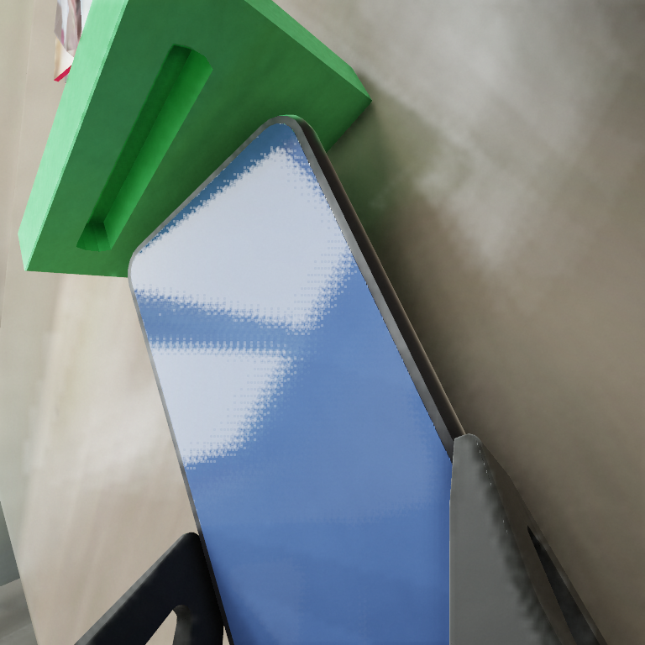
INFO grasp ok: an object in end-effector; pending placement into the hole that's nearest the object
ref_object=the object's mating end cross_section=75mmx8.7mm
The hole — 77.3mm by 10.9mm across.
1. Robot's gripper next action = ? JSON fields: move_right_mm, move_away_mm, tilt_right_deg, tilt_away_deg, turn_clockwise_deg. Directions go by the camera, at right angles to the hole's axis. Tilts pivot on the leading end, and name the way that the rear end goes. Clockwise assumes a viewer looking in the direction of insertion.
{"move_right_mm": -16.2, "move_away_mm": 0.0, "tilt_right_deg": 0, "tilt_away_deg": -2, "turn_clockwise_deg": -10}
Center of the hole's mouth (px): (134, 171)
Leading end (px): (203, 194)
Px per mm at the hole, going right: 3.7
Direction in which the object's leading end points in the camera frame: [-0.38, -0.89, 0.27]
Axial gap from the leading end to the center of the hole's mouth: 13.6 mm
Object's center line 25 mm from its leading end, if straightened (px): (230, 264)
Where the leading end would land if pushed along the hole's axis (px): (189, 159)
